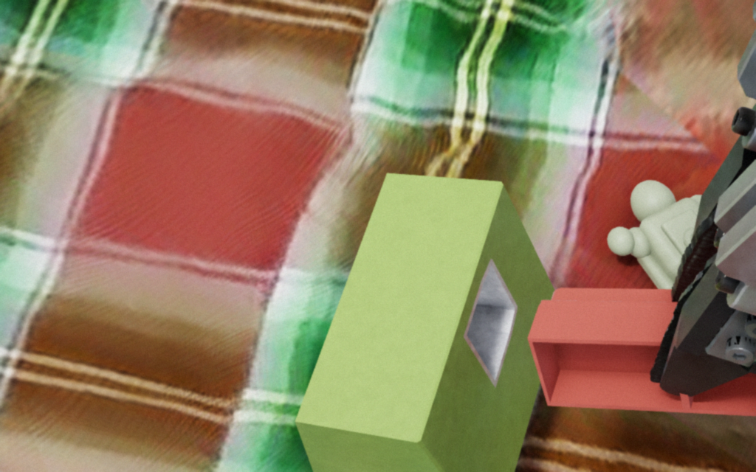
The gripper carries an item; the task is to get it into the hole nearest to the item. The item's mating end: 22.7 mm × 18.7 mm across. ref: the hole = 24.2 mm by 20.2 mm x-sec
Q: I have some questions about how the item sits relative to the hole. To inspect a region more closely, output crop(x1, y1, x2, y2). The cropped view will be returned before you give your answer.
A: crop(450, 180, 720, 450)
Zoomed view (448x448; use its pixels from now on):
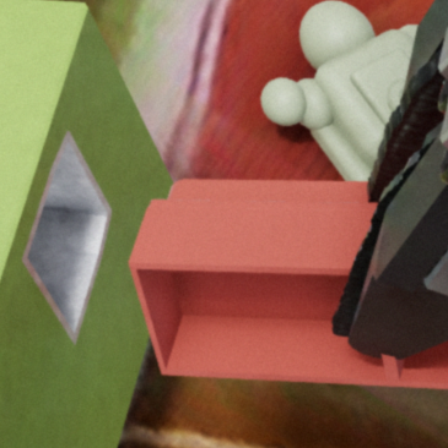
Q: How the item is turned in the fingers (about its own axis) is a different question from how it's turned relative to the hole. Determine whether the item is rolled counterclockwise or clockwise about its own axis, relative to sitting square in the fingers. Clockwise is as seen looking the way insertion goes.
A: Clockwise
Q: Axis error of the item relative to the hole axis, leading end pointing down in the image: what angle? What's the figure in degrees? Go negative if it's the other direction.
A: 5
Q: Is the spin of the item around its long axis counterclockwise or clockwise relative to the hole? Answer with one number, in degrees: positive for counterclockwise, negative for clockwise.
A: -17
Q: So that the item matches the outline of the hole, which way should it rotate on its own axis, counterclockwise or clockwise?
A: Counterclockwise
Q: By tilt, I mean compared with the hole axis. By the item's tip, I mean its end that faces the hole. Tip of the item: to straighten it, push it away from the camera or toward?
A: Away
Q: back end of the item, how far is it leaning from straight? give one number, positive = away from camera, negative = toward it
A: +2°
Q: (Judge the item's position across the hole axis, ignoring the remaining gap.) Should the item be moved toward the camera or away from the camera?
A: away from the camera
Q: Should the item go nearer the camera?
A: No
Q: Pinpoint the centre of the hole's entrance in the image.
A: [70, 236]
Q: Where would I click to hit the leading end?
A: [160, 273]
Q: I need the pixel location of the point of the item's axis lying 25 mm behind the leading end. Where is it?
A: [333, 278]
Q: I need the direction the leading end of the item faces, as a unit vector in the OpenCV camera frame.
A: [-0.91, 0.00, 0.42]
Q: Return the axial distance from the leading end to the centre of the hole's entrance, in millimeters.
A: 15.3 mm
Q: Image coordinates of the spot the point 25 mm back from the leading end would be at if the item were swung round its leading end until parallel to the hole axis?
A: [330, 295]
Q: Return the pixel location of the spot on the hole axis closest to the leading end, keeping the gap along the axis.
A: [168, 248]
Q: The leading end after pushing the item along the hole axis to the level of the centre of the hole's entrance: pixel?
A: [61, 260]
